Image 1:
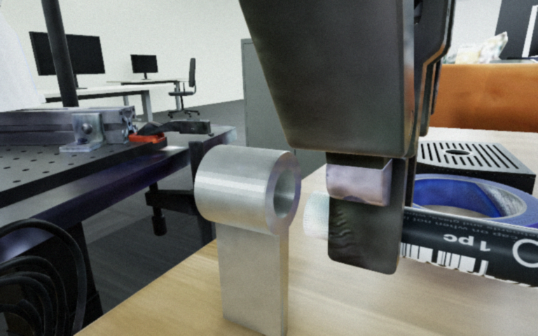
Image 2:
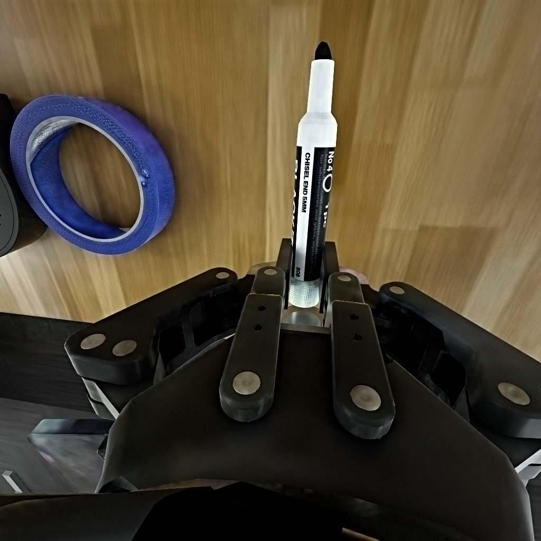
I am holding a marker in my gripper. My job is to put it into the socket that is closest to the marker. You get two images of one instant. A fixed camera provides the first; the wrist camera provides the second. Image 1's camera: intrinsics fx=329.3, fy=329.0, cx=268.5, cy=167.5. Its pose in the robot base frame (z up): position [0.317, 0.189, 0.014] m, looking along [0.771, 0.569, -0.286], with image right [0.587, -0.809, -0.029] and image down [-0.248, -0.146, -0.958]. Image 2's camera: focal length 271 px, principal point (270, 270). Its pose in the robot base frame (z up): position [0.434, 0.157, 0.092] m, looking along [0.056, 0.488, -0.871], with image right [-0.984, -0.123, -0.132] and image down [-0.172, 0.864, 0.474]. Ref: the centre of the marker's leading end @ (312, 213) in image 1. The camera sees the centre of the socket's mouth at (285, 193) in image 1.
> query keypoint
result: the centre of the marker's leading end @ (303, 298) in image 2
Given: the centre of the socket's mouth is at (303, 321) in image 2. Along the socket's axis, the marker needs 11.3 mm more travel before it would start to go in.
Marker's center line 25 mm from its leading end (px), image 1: (378, 226)
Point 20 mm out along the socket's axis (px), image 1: (333, 201)
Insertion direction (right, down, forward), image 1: [-0.88, -0.11, 0.46]
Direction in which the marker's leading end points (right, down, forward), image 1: [-0.87, -0.12, 0.48]
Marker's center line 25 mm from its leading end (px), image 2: (306, 260)
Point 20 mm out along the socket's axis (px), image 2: (304, 292)
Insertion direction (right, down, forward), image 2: [0.01, 0.88, 0.48]
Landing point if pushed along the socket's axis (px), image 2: (302, 314)
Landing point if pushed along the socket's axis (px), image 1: (285, 208)
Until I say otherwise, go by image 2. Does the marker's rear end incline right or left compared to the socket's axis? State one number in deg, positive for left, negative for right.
-1.1
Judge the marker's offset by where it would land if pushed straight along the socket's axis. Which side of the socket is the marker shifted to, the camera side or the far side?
The far side, 6.5 mm.
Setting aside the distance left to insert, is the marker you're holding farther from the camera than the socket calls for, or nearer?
Farther
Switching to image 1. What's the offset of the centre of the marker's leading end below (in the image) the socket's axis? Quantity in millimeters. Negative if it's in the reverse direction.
5.7
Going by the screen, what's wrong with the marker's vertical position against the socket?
It's low
